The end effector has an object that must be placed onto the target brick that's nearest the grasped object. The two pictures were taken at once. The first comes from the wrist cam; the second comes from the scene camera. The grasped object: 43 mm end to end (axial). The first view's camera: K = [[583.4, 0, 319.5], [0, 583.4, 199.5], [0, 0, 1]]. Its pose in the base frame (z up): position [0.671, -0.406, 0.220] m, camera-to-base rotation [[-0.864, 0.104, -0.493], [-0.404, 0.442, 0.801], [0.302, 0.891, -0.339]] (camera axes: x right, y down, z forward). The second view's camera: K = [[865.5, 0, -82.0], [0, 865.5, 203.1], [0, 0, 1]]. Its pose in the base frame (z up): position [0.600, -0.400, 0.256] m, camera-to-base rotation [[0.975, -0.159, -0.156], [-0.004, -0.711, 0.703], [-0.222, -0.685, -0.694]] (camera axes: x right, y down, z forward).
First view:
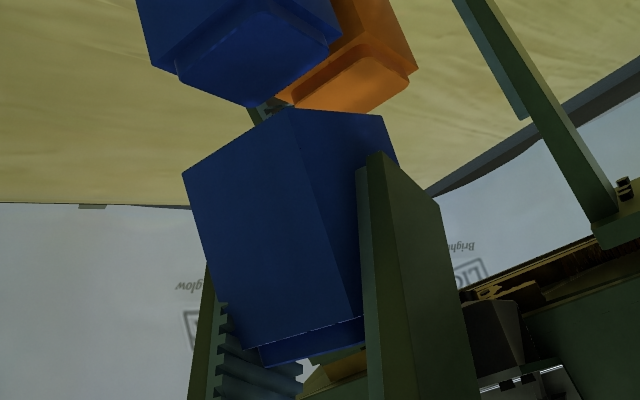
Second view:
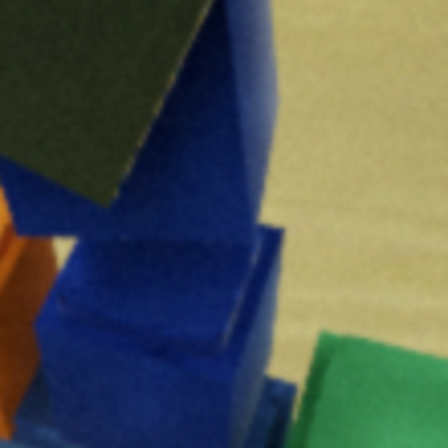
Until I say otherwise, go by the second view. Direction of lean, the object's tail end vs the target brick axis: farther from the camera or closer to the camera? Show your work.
Leading end at (151, 168)
10 mm back along its center line: (140, 111)
If it were straight, that would be at (148, 116)
The difference has a component of 6.9 px farther from the camera
At about 4.74 px/mm, that's 6.9 / 4.74 = 1.5 mm
Its tail end leans asin(1.5 / 10) = 9° that way, so its leading end points closer to the camera
Answer: farther

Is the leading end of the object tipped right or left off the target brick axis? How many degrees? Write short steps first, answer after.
Leading end at (151, 168)
10 mm back along its center line: (140, 111)
If it were straight, that would be at (148, 116)
The difference has a component of 8.3 px left
At about 7.45 px/mm, that's 8.3 / 7.45 = 1.1 mm
Its tail end leans asin(1.1 / 10) = 6° that way, so its leading end points right
Answer: right, 6°

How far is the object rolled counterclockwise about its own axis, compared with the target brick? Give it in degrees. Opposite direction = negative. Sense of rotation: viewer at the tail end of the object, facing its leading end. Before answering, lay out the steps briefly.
Across its leading end, its midline runs from (47, 170) to (268, 166)
Matched to the target brick, that would run from (52, 161) to (265, 177)
So it's rolled about 8° counterclockwise
Answer: +8
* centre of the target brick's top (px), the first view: (257, 66)
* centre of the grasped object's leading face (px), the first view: (283, 143)
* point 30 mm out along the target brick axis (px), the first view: (295, 183)
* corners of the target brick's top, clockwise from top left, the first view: (171, 80), (262, 7), (336, 53), (252, 111)
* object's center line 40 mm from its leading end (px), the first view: (342, 324)
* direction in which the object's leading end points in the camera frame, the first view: [-0.31, -0.94, 0.16]
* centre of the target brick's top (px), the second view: (159, 257)
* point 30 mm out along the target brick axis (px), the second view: (152, 117)
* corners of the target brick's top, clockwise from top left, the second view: (108, 183), (268, 216), (220, 347), (48, 298)
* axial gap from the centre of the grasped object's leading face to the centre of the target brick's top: 20.0 mm
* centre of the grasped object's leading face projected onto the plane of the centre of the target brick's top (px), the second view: (155, 256)
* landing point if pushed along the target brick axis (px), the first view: (258, 67)

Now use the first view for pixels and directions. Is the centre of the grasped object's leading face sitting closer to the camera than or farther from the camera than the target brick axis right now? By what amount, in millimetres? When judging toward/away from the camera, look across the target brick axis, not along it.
farther, 0.4 mm

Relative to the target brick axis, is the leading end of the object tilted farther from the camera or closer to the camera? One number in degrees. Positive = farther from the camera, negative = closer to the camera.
-11

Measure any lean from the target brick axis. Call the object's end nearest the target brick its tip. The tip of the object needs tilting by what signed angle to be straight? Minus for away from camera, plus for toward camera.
-11°
